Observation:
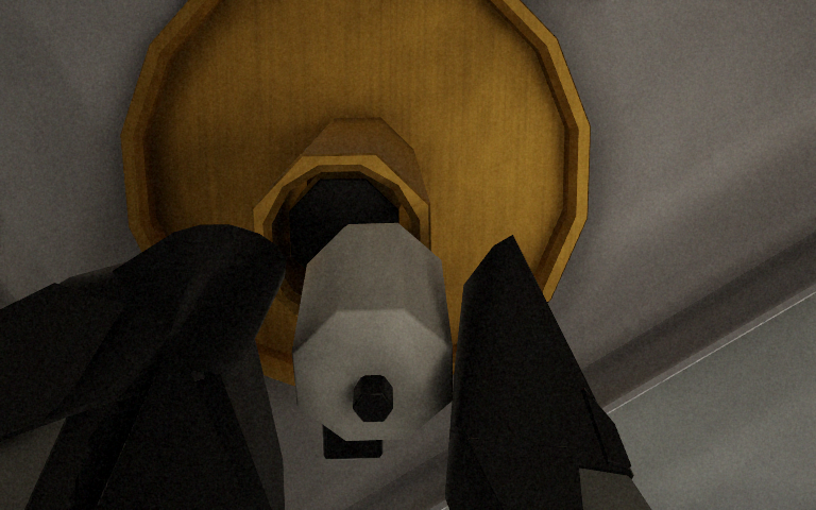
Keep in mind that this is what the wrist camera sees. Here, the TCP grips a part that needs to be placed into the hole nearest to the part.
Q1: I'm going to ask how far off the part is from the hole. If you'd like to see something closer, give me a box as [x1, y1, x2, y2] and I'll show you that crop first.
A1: [210, 120, 570, 480]
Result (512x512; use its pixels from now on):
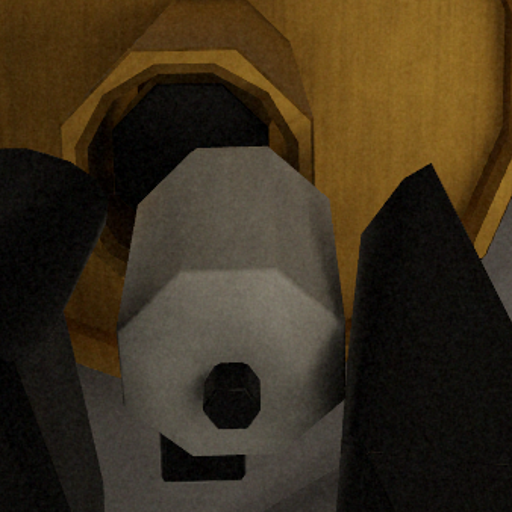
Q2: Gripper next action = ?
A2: Swing the part's tail end 14.2° toward the top of the picture, pivoting on its leading end. Move the part 4 mm to the left and 3 mm toward the top of the picture. Then slide it straight in.
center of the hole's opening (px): (187, 174)
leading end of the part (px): (235, 219)
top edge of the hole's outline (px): (185, 67)
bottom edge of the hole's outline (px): (189, 276)
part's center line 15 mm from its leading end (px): (233, 313)
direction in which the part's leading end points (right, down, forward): [-0.02, -0.46, 0.89]
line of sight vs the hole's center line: 12.5°
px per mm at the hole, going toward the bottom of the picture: 10.8
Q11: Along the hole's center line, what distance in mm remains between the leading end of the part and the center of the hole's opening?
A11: Unclear when looking along the axis: roughly 3 to 15 mm. A side view would help.
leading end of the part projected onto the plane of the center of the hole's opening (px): (236, 205)
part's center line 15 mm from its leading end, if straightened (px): (233, 268)
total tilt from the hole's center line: 14.2°
